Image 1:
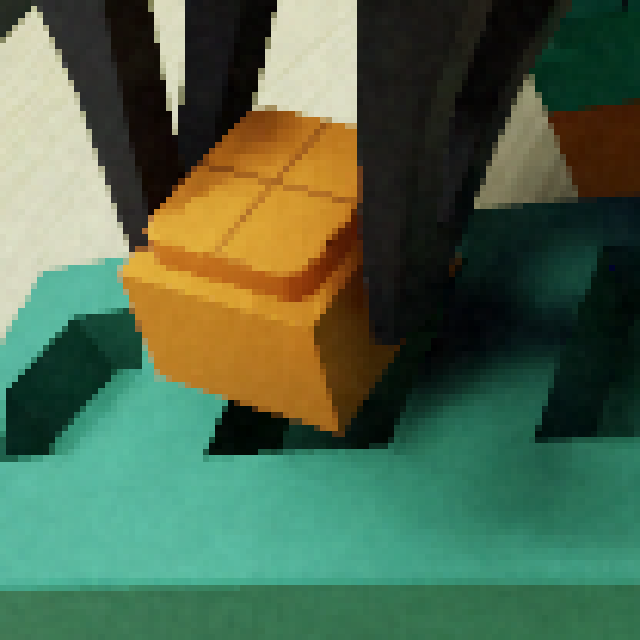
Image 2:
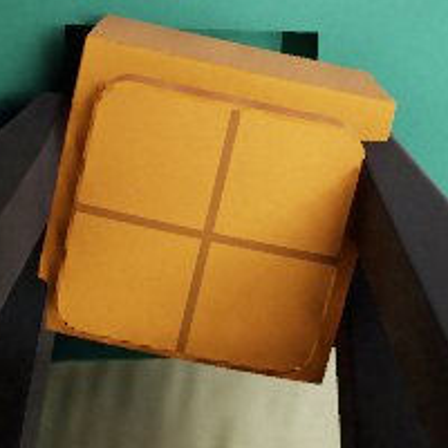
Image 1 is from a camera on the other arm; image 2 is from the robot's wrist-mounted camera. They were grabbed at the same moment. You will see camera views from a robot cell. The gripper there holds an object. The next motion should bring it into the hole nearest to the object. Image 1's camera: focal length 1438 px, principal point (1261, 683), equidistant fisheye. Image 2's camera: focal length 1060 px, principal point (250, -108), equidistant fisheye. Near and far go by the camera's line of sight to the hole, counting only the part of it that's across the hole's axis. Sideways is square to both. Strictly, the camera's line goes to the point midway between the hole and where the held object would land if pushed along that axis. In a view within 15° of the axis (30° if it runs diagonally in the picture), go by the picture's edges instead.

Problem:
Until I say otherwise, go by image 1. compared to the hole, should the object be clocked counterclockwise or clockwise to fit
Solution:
counterclockwise
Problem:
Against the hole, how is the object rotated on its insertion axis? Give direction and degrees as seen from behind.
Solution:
Clockwise 10°
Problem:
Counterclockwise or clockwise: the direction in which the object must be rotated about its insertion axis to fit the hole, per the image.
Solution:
counterclockwise
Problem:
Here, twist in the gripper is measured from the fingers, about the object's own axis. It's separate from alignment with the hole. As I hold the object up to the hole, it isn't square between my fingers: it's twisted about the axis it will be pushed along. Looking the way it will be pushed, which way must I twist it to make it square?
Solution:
Counterclockwise
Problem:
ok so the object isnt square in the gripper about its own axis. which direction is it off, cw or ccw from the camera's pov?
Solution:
cw
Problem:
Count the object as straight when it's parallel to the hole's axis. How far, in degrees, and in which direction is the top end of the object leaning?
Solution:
13° to the right
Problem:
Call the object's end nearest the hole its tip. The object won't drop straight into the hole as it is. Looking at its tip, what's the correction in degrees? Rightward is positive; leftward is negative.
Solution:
+13°
